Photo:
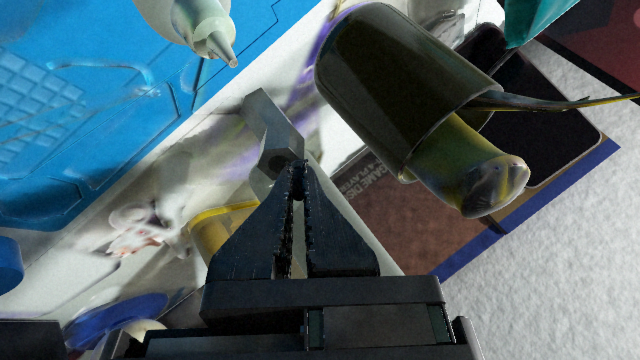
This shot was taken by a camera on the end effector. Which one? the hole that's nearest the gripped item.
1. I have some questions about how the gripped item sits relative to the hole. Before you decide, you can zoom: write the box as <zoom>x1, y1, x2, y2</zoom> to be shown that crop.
<zoom>250, 110, 350, 210</zoom>
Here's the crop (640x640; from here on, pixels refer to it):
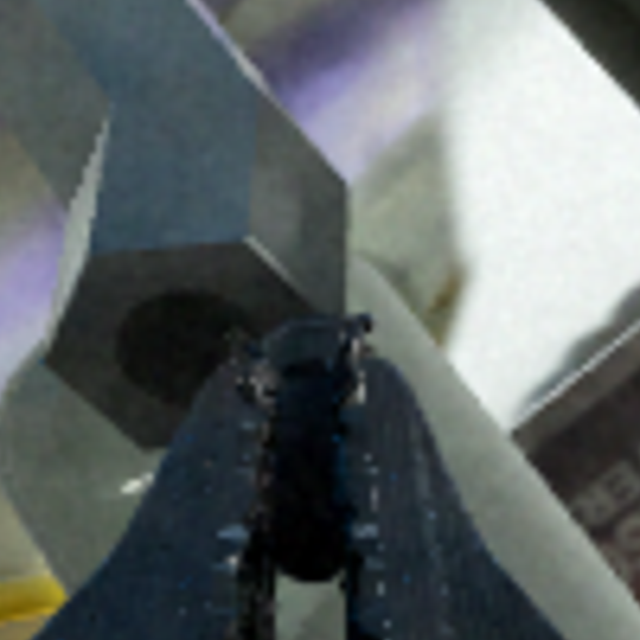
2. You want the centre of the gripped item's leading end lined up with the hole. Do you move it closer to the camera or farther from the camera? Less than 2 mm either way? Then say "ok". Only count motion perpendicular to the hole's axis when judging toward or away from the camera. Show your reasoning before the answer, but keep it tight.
Leading end at (316, 364), hole at (192, 351)
Gap along the axis ≈ 10.2 mm
Pushed straight in, it lands at (319, 292)
Its miss has a component of 68.2 px closer to the camera
Scale that way ≈ 8.19 px/mm
Offset = 68.2 / 8.19 = 8.3 mm
=> Farther
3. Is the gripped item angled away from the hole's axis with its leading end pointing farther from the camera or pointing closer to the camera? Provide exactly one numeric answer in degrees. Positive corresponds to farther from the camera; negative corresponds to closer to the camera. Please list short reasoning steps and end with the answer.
If it were straight, the gripped item would be seen about 41° from end-on
It's seen about 31° from end-on
Its rear end leans 41 - 31 = 10° closer to the camera, so its leading end points farther from the camera
=> 10
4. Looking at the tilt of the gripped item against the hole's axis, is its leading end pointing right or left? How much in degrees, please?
1° right
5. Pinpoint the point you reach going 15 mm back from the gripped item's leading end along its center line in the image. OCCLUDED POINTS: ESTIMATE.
(313, 457)
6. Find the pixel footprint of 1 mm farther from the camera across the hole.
8.0
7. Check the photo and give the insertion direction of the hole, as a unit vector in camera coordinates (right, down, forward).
[-0.02, -0.69, 0.73]
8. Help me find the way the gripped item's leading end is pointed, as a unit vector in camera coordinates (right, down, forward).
[-0.03, -0.55, 0.84]
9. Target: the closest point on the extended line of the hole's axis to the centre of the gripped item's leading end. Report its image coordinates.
(185, 424)
